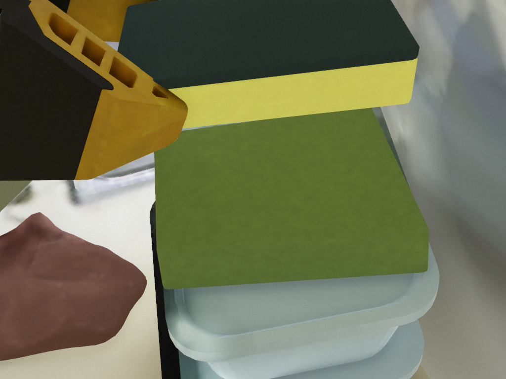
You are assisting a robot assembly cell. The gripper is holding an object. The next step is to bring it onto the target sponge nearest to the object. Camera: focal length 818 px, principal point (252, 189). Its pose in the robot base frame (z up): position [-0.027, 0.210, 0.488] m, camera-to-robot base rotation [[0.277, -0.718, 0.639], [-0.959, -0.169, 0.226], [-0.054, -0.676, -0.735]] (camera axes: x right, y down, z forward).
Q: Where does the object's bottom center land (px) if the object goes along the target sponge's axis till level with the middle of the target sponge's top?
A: (264, 163)
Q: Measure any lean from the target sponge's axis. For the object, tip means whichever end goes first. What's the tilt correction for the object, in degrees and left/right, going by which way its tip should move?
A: 6.6° left
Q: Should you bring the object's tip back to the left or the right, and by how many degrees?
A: The left, 6.6°
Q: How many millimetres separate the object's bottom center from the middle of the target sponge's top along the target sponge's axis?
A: 48.6 mm
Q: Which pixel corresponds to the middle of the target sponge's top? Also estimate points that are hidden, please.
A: (278, 179)
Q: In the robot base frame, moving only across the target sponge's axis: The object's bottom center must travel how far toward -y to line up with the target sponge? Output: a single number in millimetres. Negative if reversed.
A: +8.3
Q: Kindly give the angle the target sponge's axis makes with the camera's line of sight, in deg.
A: 43.3
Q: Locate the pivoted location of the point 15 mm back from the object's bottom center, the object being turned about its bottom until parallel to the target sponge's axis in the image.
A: (257, 44)
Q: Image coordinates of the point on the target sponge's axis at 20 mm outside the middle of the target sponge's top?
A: (277, 145)
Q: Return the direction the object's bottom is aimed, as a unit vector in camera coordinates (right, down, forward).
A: [0.17, 0.81, 0.57]
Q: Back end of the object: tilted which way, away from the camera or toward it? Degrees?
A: Away from the camera, 12.3°
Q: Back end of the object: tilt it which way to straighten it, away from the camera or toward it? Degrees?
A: Toward the camera, 12.3°
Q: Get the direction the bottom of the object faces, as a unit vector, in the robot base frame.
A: [-0.17, -0.17, -0.97]
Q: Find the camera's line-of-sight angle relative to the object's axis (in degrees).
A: 63.1
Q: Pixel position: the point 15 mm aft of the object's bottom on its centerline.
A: (252, 40)
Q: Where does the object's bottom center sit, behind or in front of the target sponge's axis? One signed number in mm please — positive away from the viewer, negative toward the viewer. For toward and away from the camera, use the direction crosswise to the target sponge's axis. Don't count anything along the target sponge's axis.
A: +9.4
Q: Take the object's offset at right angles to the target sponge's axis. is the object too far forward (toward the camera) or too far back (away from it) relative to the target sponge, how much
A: too far back, 9.4 mm
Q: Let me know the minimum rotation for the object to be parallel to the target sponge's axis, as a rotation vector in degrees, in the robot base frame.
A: [10, -10, 0]
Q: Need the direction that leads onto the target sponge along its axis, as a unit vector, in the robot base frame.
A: [0.00, 0.00, -1.00]
